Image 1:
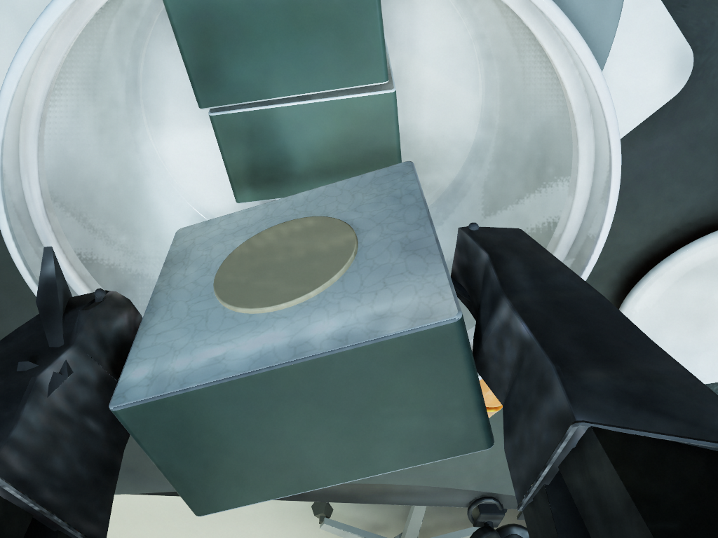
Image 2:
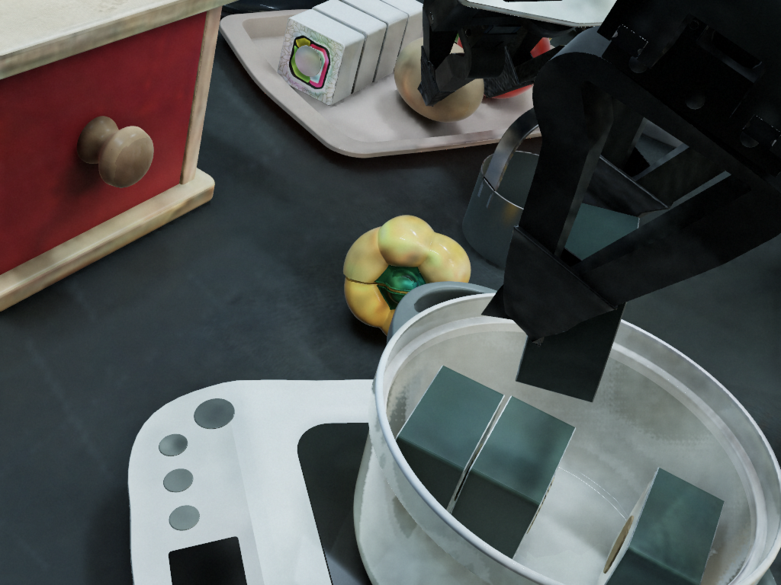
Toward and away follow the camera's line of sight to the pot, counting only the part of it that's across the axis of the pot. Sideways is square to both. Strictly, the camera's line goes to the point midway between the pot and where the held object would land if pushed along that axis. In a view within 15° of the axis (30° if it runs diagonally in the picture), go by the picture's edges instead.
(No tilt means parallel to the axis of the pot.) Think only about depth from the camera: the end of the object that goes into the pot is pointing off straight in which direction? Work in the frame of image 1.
Away from the camera

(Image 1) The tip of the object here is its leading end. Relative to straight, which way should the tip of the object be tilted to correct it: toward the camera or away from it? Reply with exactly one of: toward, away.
toward

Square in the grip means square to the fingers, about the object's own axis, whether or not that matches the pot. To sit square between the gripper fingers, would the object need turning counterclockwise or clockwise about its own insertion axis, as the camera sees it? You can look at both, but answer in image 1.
Clockwise

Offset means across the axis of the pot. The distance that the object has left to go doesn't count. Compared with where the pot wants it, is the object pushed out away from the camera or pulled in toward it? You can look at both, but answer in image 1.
Pulled in

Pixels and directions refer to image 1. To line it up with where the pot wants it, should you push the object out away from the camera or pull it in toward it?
Push out

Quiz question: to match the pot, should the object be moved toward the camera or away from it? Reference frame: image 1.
Away from it
